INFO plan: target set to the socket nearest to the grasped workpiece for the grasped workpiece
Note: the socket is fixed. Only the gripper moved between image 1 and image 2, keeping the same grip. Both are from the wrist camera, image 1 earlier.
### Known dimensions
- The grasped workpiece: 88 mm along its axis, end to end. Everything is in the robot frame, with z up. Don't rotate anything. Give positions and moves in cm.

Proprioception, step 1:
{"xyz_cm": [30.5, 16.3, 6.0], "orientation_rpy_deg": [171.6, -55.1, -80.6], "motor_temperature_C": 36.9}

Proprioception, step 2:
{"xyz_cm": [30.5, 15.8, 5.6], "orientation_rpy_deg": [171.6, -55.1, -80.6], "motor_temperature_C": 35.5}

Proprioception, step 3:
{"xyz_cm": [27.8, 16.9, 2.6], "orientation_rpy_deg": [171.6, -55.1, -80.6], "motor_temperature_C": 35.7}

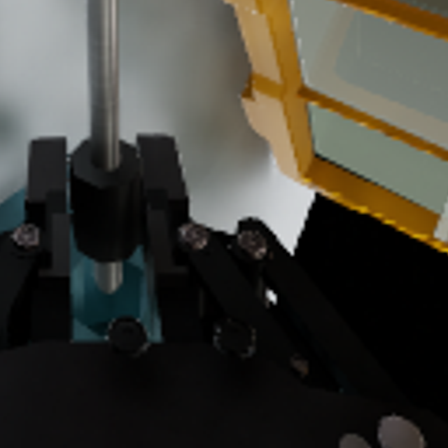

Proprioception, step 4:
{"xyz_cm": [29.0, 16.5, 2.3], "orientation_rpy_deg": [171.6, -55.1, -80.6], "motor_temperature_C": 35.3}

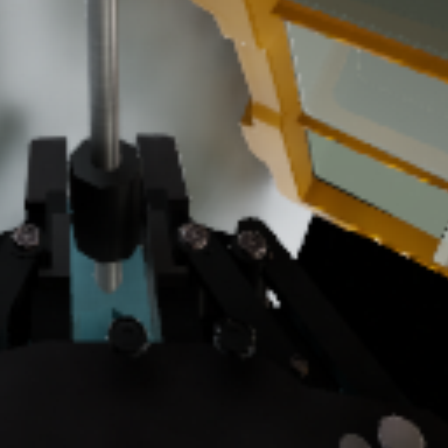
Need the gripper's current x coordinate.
29.0
